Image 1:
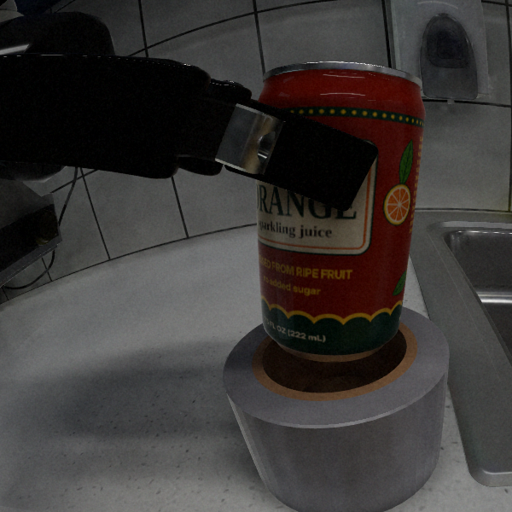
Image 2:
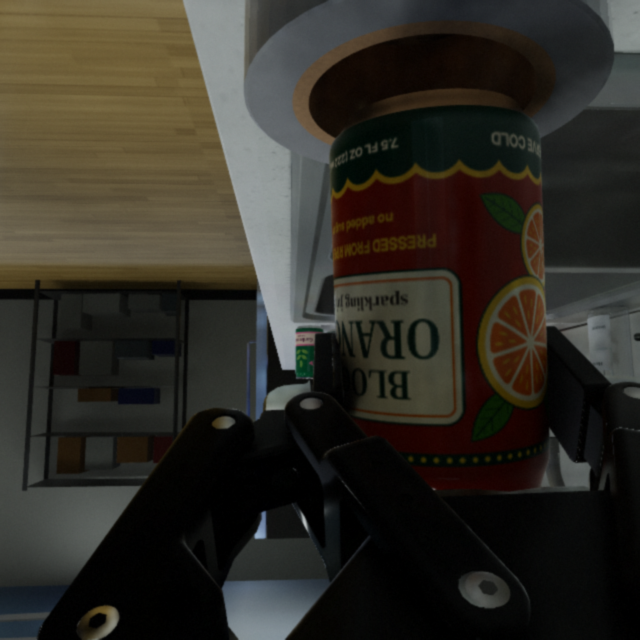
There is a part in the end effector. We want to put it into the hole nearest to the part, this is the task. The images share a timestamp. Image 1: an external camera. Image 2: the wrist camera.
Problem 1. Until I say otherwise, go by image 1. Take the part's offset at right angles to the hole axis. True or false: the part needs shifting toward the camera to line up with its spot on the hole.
True

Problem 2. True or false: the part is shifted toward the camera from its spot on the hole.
False

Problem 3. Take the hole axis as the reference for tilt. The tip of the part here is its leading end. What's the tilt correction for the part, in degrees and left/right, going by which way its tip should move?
8.5° right
